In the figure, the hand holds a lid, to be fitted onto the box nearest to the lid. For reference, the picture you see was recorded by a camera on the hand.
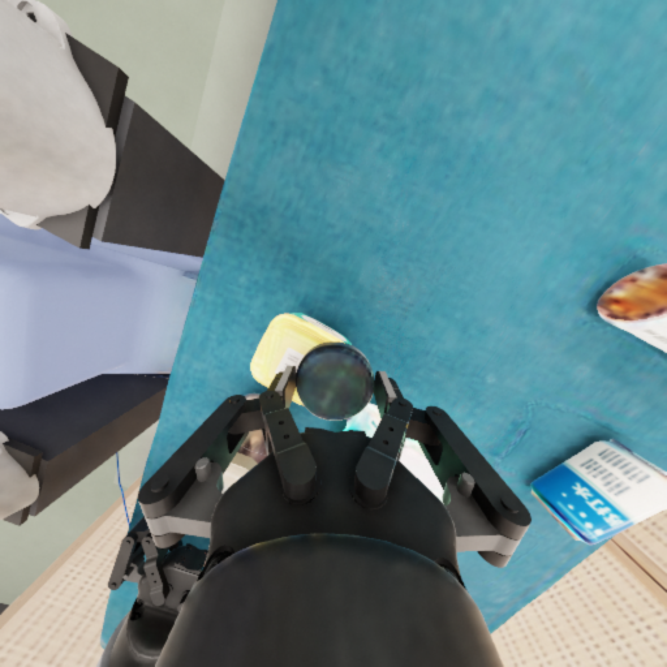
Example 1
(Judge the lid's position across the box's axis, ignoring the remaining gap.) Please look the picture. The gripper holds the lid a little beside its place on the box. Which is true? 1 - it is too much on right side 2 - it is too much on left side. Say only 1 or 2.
1
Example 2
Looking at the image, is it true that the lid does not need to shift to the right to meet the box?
Yes
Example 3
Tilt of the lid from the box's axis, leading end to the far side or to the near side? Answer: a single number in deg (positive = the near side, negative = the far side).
-1
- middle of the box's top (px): (303,369)
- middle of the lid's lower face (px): (334,378)
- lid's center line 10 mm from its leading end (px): (334,383)
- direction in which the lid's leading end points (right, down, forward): [0.02, -0.24, 0.97]
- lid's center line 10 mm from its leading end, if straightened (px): (334,384)
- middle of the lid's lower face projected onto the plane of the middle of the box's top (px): (334,377)
